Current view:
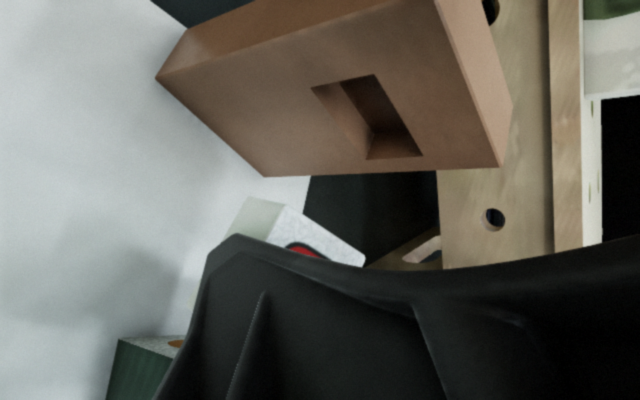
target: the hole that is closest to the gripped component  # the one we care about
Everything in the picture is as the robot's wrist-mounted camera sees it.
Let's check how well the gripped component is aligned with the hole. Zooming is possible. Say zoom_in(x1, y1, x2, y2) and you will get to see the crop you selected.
zoom_in(150, 0, 480, 330)
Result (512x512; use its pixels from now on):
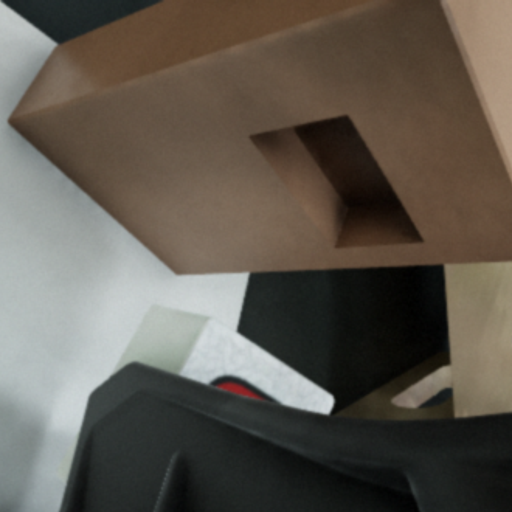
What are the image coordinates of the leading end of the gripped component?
(246, 350)
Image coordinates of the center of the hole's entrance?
(340, 191)
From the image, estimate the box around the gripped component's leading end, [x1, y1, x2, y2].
[151, 300, 337, 398]
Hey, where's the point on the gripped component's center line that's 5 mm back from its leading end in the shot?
(234, 372)
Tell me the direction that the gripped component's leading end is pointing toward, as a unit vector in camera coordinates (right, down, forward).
[0.44, -0.87, 0.21]
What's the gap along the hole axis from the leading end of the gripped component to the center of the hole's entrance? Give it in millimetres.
35.8 mm
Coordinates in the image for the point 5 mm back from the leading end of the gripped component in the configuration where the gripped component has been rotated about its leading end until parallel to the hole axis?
(237, 372)
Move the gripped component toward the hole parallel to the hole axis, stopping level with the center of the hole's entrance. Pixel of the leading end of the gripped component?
(299, 207)
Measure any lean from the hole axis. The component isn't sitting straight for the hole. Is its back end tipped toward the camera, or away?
Away
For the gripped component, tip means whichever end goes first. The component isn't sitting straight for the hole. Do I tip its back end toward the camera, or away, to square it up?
Toward
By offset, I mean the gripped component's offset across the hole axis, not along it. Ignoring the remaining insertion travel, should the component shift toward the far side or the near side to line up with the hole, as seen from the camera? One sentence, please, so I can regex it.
It should shift toward the near side.
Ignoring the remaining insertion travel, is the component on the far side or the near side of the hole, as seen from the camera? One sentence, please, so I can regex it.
It is on the far side.
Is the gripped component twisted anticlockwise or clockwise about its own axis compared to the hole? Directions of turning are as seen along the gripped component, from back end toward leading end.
anticlockwise
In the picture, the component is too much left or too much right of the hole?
Too much left
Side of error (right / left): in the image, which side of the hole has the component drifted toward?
Left
